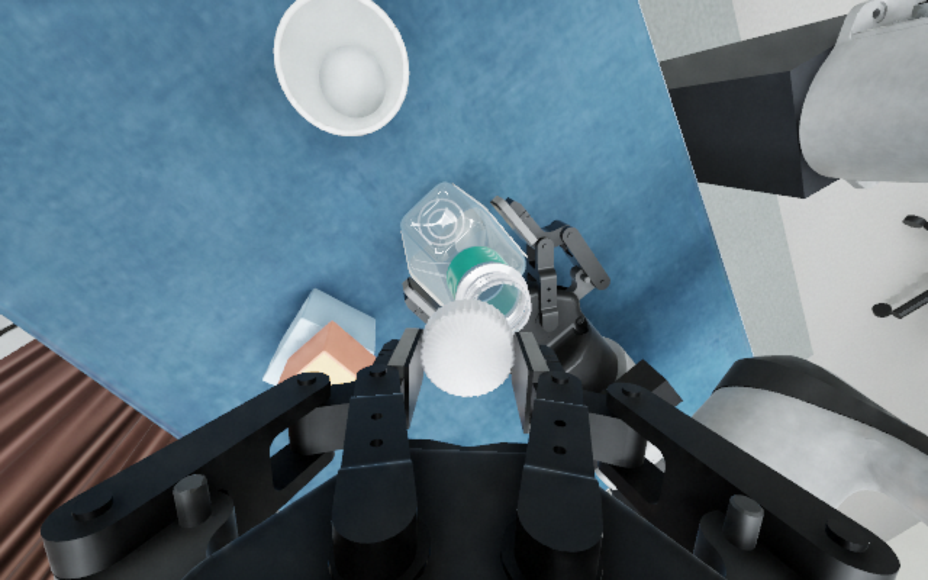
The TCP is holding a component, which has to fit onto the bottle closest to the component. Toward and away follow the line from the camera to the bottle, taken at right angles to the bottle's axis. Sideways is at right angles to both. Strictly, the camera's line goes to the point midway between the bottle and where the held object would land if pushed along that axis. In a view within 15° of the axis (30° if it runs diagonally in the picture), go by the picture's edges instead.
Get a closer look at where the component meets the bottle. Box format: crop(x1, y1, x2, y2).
crop(270, 160, 540, 430)
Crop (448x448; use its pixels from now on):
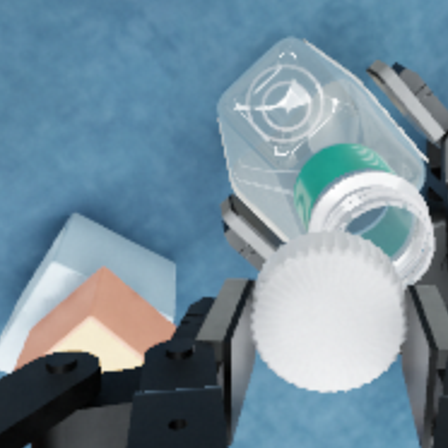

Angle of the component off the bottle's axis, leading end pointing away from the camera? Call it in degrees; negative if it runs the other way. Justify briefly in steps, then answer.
Leading end at (328,299)
10 mm back along its center line: (328,316)
If it were straight, that would be at (337,320)
The difference has a component of 6.9 px toward the camera
At about 3.66 px/mm, that's 6.9 / 3.66 = 1.9 mm
Its back end leans asin(1.9 / 10) = 11° that way, so its leading end points away from the camera
Final answer: 11

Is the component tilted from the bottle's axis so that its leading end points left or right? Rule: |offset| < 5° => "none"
right

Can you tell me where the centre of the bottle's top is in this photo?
(383,250)

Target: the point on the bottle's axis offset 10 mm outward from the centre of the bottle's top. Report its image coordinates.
(393,266)

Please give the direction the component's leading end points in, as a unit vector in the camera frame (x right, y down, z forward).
[0.02, -0.27, 0.96]

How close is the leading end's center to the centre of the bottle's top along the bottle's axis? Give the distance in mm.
22.3 mm

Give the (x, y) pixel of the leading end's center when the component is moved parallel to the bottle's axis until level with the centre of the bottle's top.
(312,260)
